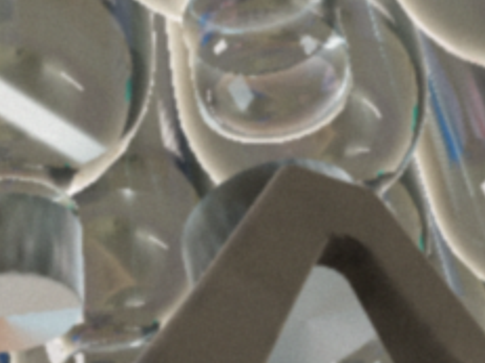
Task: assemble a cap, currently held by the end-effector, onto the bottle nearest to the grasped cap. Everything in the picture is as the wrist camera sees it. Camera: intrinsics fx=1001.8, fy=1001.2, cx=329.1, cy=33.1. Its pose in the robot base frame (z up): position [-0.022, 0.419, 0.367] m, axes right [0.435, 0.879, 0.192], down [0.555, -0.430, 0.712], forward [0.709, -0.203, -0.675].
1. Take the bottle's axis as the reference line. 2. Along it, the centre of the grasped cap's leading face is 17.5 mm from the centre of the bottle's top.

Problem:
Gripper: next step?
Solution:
Tilt the cap's tail end 7° to the left and 7° further from the camera, pivoting on its leading end. Move the cap 4.3 mm to the right and 9.2 mm nearer to the camera. Then push it straight on.
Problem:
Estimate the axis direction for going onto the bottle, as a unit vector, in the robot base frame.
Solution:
[0.00, 0.00, -1.00]
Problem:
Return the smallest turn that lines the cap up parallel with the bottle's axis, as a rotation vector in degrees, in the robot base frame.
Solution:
[9, 4, 0]
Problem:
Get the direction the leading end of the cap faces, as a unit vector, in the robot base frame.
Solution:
[0.06, -0.16, -0.99]
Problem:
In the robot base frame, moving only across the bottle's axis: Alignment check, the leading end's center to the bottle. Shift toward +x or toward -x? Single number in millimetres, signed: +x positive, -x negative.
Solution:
-6.9
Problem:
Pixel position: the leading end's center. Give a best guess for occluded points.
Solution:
(273, 226)
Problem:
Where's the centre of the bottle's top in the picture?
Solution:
(276, 94)
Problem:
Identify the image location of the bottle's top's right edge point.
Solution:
(354, 79)
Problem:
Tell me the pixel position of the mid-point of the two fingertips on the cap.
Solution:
(281, 261)
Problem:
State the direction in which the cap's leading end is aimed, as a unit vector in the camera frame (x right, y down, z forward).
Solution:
[-0.30, -0.60, 0.74]
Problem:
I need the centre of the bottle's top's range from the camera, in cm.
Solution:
15.6 cm
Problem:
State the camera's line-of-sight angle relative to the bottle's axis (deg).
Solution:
50°
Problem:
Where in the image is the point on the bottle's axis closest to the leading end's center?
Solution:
(295, 186)
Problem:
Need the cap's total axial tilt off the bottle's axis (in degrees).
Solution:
10°
